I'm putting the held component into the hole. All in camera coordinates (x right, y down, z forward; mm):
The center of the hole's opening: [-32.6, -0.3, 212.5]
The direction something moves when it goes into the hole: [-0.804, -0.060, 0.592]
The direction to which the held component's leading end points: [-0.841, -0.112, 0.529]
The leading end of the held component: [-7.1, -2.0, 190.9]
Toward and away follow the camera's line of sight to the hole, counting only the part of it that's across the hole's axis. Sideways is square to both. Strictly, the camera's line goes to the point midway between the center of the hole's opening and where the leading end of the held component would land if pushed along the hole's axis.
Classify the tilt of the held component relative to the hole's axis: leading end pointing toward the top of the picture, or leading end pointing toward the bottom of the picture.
Up
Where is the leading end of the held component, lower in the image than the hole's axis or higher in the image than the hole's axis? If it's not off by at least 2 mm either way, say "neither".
Higher
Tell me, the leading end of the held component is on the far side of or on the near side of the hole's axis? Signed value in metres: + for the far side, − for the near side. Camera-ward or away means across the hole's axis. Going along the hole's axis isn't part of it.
-0.002
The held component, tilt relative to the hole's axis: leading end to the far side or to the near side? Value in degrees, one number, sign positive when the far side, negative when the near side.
-4
